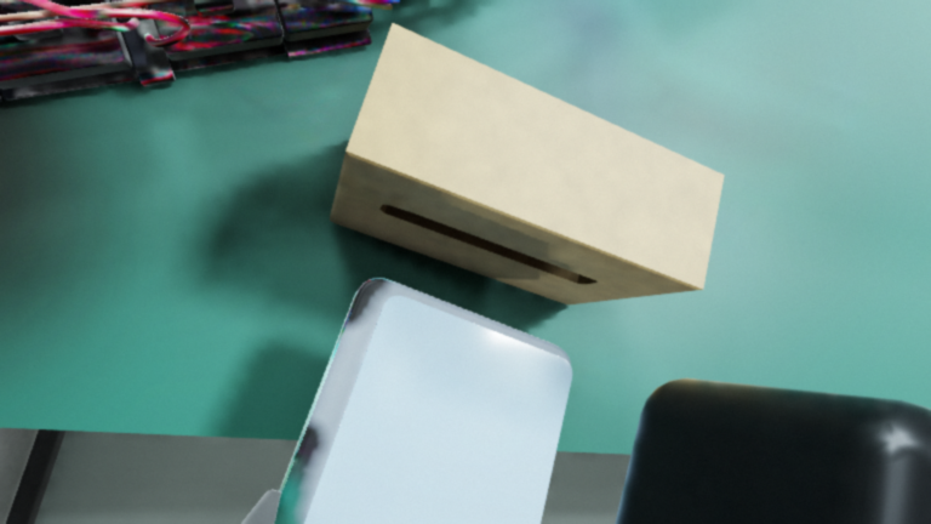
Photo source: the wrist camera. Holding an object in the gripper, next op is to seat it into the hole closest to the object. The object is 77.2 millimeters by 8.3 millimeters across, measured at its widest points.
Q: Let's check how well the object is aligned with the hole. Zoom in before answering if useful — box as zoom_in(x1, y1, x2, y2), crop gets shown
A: zoom_in(210, 44, 690, 524)
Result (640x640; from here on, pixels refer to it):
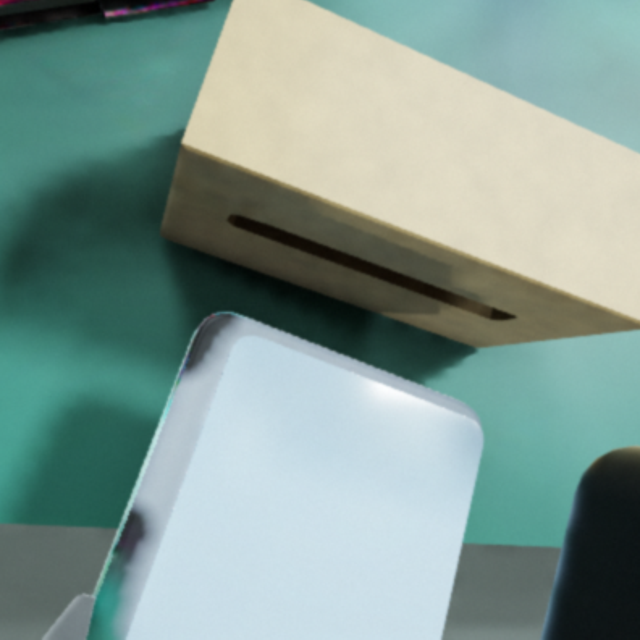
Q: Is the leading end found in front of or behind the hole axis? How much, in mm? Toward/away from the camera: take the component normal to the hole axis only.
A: 4.1 mm in front
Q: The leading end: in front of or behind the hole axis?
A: in front
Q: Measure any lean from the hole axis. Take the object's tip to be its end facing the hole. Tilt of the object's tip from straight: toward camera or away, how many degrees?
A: Away, 8°
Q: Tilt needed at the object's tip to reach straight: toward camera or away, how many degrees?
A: Toward, 8°
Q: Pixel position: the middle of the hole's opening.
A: (375, 271)
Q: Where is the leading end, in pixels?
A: (351, 360)
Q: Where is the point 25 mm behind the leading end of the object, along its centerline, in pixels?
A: (322, 458)
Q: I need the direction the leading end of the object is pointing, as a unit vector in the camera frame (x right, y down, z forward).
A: [0.28, -0.89, 0.35]
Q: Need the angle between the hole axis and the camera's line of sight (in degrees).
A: 75
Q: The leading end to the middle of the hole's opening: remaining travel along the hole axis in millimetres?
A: 25.0 mm
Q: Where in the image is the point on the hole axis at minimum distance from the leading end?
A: (350, 362)
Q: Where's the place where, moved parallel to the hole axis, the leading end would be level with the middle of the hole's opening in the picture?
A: (377, 267)
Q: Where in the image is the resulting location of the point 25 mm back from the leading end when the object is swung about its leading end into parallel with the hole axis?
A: (323, 459)
